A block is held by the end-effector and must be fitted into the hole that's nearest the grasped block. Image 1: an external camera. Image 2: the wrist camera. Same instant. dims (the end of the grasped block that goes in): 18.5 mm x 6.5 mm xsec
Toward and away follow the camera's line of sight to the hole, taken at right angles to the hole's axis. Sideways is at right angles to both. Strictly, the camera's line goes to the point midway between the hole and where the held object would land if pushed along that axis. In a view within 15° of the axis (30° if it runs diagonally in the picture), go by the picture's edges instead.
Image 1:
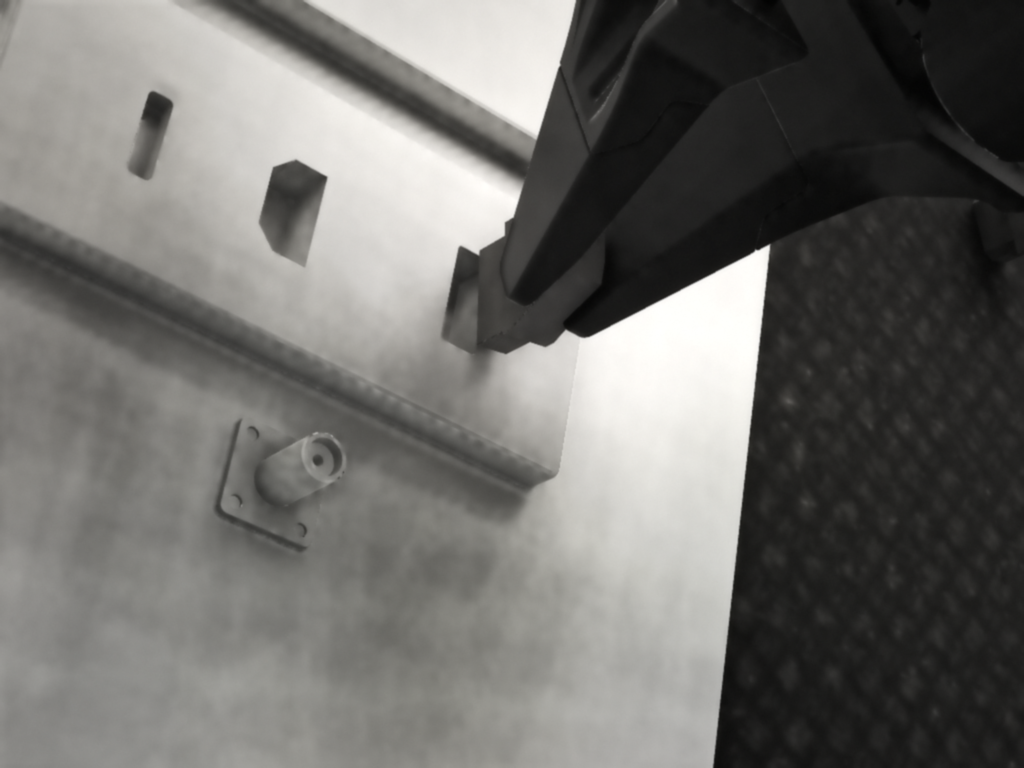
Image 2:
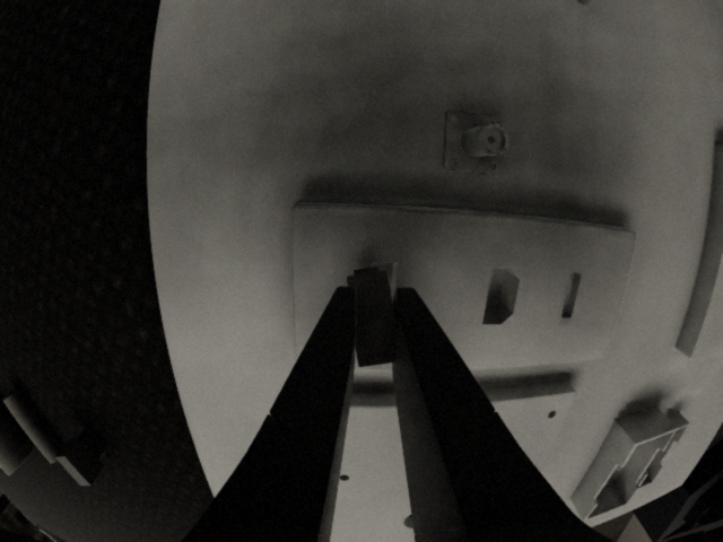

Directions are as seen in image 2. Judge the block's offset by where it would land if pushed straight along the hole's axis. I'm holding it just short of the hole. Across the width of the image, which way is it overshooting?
To the left.
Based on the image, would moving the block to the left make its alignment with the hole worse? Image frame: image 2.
Yes
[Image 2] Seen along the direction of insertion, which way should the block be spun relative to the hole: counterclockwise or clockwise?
It should be spun clockwise.
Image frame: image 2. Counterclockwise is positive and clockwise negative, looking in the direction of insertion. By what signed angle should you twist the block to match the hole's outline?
-10°
